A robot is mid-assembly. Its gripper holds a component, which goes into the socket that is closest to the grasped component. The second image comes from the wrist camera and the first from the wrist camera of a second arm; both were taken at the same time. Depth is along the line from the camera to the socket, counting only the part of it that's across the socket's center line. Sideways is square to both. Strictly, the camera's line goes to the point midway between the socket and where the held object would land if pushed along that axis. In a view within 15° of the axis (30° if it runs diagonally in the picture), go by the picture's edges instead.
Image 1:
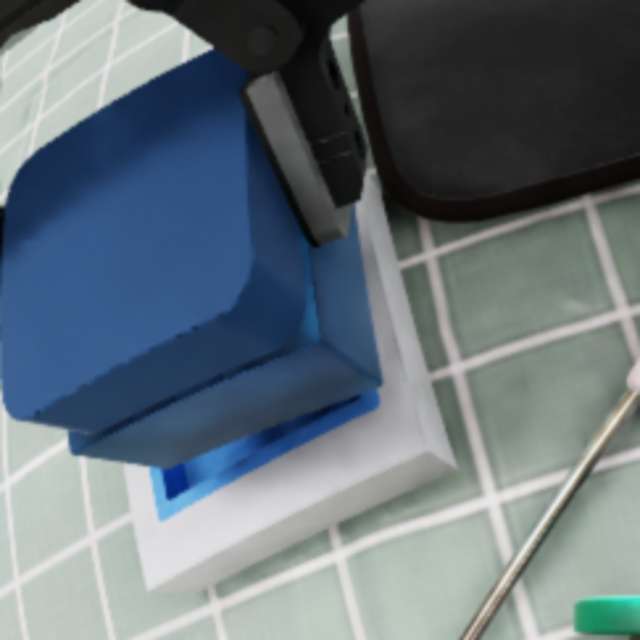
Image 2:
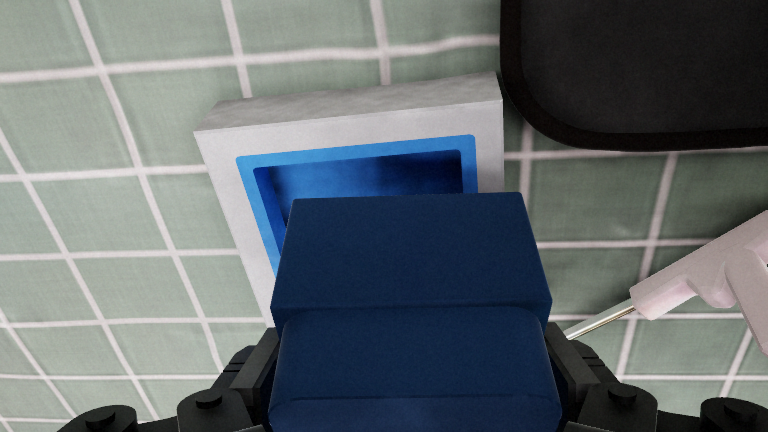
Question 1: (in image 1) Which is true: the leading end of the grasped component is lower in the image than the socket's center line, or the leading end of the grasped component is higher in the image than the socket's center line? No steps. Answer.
higher
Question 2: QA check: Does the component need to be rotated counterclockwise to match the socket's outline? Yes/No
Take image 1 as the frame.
Yes
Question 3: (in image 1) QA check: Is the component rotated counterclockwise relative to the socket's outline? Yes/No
No
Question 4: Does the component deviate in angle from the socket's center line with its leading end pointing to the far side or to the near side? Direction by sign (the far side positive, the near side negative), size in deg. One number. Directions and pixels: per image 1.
+7.2
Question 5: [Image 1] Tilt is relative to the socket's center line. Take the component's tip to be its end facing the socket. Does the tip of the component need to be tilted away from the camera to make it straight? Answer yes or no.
no
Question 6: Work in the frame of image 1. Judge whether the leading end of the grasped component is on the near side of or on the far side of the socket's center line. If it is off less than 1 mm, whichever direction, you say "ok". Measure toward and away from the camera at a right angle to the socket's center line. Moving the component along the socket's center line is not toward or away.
near side
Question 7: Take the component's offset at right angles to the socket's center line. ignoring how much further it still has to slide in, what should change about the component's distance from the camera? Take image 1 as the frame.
make it farther
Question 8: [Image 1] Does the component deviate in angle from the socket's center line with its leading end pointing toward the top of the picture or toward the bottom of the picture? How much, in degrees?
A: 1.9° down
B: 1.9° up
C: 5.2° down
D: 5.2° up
B
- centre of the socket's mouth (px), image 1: [236, 346]
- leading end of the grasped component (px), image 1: [249, 310]
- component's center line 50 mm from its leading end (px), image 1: [136, 238]
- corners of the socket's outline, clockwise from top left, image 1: [141, 308], [318, 202], [361, 397], [167, 502]
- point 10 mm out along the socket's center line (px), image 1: [216, 333]
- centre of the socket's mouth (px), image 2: [369, 242]
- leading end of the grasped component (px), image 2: [408, 272]
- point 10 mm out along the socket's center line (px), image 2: [366, 261]
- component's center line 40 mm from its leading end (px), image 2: [411, 388]
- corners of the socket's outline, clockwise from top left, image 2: [251, 167], [460, 148], [471, 306], [299, 315]
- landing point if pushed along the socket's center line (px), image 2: [409, 244]
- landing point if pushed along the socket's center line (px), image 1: [276, 330]
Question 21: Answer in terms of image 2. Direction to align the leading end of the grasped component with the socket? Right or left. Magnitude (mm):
left, 13.3 mm
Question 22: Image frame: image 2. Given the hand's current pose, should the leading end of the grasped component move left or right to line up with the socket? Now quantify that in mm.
left, 13.3 mm
